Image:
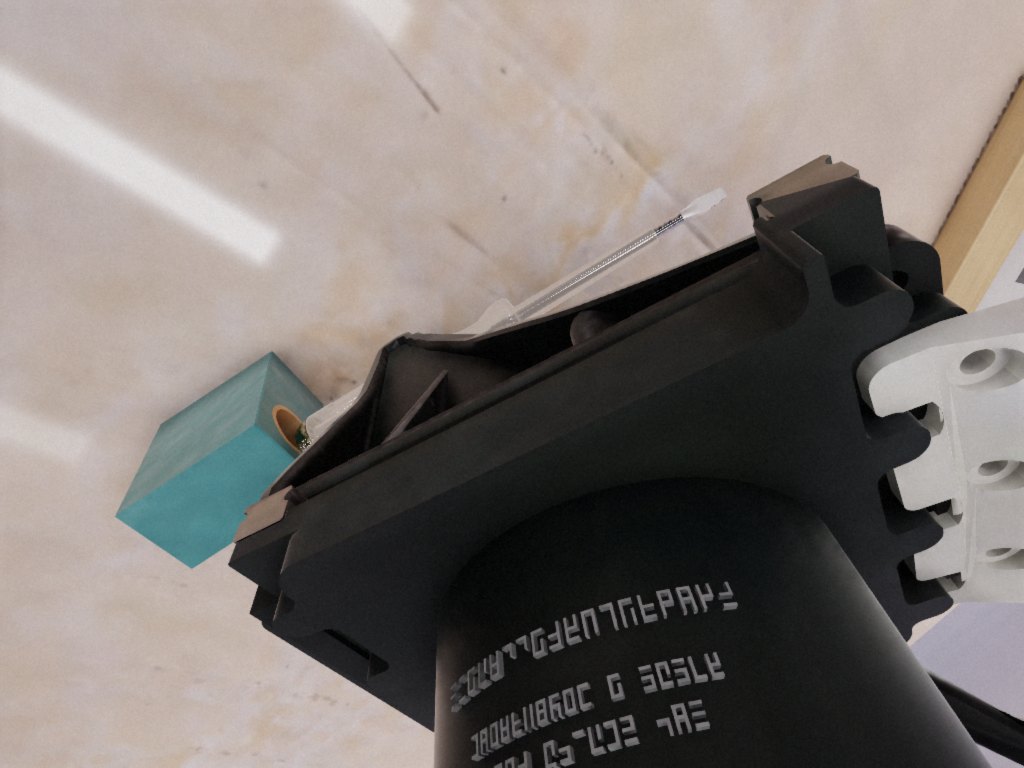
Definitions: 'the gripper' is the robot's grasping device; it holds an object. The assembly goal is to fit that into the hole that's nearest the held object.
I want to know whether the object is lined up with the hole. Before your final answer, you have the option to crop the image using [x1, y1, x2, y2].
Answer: [210, 370, 360, 520]
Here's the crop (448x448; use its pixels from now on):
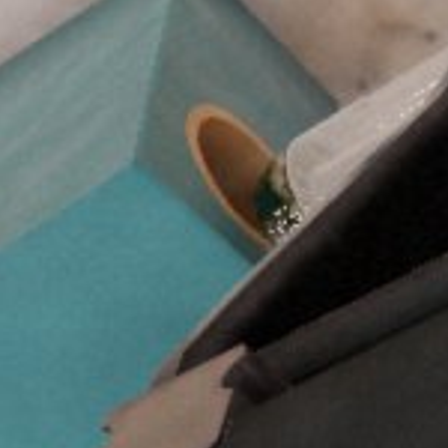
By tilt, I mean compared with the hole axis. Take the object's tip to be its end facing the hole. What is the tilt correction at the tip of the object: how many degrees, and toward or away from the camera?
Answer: 6° toward the camera
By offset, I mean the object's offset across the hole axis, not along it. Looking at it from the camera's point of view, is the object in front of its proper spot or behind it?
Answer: front
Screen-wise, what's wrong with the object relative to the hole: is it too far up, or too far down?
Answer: It's too far down on the screen.
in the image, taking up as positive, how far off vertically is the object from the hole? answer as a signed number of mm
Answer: -5.7 mm
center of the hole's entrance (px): (252, 183)
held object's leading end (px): (287, 227)
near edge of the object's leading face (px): (260, 245)
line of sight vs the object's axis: 62°
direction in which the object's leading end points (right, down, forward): [-0.85, 0.50, 0.13]
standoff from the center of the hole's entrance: 2.4 mm
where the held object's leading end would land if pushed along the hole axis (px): (267, 240)
